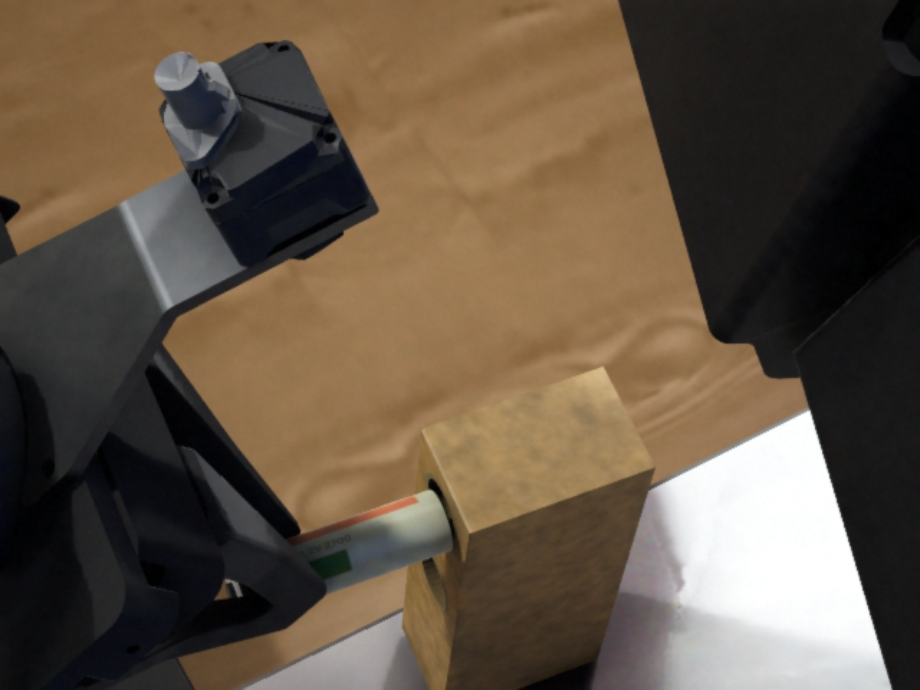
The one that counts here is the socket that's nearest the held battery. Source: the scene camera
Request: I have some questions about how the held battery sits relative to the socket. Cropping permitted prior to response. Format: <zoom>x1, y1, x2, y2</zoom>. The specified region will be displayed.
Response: <zoom>270, 410, 510, 650</zoom>
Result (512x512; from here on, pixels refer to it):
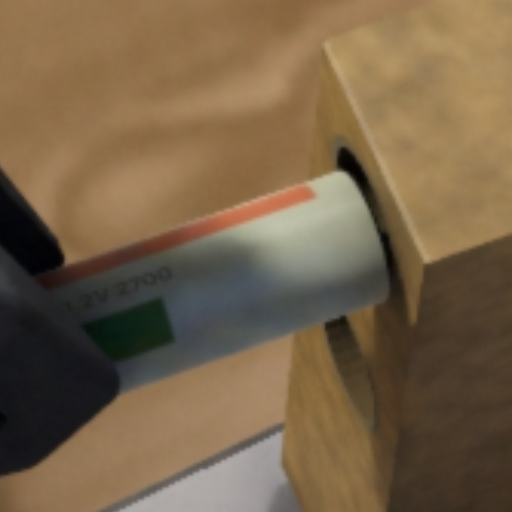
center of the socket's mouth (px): (365,215)
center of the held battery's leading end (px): (368,233)
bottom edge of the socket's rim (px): (389,284)
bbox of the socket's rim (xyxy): [337, 147, 394, 284]
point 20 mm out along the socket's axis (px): (185,279)
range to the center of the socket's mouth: 48.2 cm
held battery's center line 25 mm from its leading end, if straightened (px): (142,313)
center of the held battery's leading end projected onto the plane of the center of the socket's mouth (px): (375,231)
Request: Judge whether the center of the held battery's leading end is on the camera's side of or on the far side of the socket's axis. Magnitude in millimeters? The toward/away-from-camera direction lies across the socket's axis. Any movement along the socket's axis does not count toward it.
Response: camera's side, 2.0 mm
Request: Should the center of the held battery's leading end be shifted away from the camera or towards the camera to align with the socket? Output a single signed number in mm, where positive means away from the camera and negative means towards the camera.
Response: 2.0
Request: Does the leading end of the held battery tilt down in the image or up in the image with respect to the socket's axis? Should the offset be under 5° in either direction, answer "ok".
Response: ok
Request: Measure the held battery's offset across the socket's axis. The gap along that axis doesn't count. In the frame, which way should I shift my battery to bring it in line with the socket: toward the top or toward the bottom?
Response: top
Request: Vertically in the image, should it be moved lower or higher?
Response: Higher
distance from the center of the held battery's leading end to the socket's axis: 2.7 mm
